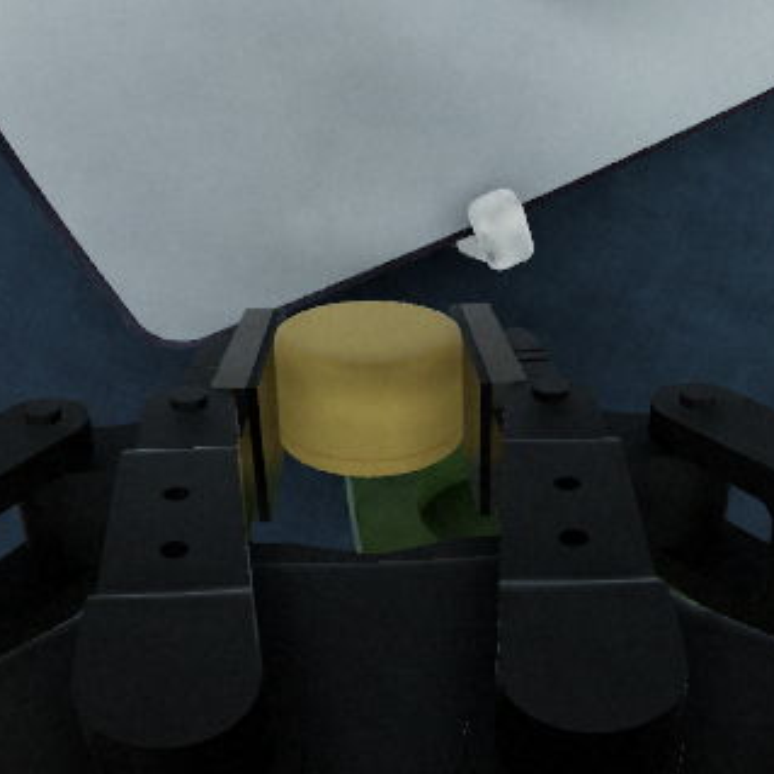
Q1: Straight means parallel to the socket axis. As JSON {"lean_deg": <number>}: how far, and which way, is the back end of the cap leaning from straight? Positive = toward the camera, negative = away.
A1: {"lean_deg": -14}
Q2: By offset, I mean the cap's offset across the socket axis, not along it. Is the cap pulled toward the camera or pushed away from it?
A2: pulled
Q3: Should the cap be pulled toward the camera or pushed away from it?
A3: pushed
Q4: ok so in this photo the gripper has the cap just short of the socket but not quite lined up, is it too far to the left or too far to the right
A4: too far to the left
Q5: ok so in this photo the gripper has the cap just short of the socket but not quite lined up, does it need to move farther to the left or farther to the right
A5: farther to the right
